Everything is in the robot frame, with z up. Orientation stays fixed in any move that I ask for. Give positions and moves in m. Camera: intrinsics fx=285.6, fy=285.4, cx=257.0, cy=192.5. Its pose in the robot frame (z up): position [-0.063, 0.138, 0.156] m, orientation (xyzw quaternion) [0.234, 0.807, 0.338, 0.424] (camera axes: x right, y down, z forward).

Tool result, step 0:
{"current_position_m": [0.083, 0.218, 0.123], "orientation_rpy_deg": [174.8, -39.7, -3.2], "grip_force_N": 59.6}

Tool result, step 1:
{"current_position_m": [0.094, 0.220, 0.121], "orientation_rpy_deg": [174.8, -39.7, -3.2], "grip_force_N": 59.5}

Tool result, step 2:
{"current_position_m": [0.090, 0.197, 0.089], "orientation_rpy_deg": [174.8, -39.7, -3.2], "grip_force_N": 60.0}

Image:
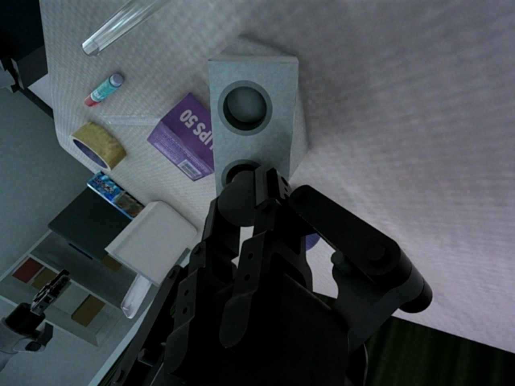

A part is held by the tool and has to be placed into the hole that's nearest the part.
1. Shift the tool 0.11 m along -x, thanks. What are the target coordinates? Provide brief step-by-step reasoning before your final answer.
Now at [0.090, 0.197, 0.089]
Move by [-0.110, 0.000, 0.000]
x: 0.090 - 0.110 = -0.020
y: 0.197 + 0.000 = 0.197
z: 0.089 + 0.000 = 0.089
Answer: [-0.020, 0.197, 0.089]

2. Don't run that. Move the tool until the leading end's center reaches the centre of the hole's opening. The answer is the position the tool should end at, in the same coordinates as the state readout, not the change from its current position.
[0.093, 0.195, 0.088]
